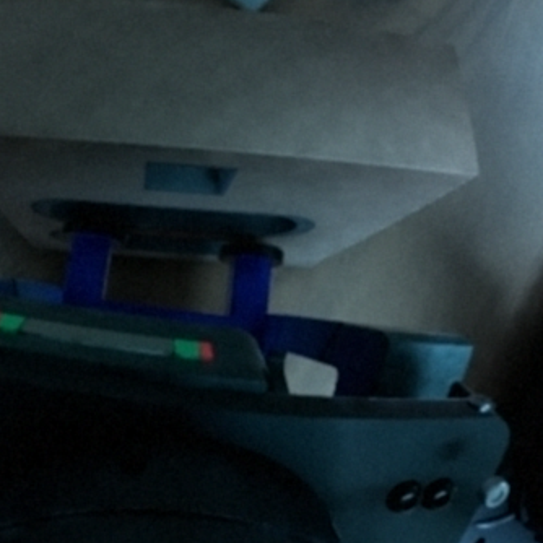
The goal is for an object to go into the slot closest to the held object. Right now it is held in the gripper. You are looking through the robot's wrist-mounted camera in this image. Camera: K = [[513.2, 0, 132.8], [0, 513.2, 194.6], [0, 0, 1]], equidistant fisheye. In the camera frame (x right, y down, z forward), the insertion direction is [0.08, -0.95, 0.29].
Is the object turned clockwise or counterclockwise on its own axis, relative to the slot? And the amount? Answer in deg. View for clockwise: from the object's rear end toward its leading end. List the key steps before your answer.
Across its leading end, its midline runs from (62,224) to (282,254)
Matched to the slot, that would run from (62,224) to (282,254)
So it's rolled about 0°
Answer: 0 deg
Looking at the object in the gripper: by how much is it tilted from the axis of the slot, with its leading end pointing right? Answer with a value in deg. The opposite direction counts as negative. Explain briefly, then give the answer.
Leading end at (173,240)
20 mm back along its center line: (166,300)
If it were straight, that would be at (170,301)
The difference has a component of 3.9 px left
At about 3.13 px/mm, that's 3.9 / 3.13 = 1.2 mm
Its rear end leans asin(1.2 / 20) = 3° that way, so its leading end points right
Answer: 3
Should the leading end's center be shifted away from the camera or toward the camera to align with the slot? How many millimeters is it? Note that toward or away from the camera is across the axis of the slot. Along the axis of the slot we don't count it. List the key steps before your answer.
Leading end at (173,240), slot at (174,219)
Gap along the axis ≈ 3.7 mm
Pushed straight in, it lands at (174,229)
Its miss has a component of 9.4 px away from the camera
Scale that way ≈ 0.77 px/mm
Offset = 9.4 / 0.77 = 12.2 mm
Answer: 12.2 mm toward
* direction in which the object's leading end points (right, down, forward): [0.14, -0.95, 0.29]
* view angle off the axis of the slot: 75 deg
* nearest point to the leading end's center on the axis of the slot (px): (173,231)
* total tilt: 4 deg
